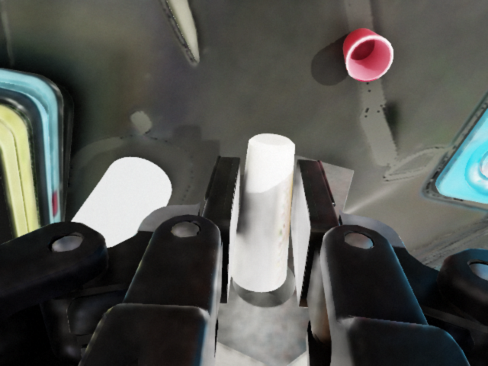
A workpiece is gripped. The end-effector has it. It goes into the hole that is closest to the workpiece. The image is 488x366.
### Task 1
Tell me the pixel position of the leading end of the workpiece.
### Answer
(258, 273)

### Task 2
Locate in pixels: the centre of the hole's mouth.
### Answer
(264, 280)

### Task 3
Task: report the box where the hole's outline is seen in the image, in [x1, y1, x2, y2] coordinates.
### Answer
[232, 256, 295, 307]

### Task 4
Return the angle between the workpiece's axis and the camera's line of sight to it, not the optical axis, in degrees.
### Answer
51°

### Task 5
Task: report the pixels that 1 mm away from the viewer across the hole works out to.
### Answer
2.4

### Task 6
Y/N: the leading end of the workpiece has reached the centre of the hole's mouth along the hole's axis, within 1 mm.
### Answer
No

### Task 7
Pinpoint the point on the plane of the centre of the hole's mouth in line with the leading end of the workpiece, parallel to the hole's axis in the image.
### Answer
(257, 284)

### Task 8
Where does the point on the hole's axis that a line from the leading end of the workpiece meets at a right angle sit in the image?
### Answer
(265, 268)

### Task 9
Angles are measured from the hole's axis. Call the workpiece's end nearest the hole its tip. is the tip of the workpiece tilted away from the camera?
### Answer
no

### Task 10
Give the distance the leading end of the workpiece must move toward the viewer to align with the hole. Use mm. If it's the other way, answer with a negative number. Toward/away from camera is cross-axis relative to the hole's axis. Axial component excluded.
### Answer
-2.3

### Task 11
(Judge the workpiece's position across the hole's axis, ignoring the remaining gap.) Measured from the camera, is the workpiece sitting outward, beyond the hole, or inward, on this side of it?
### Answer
Inward
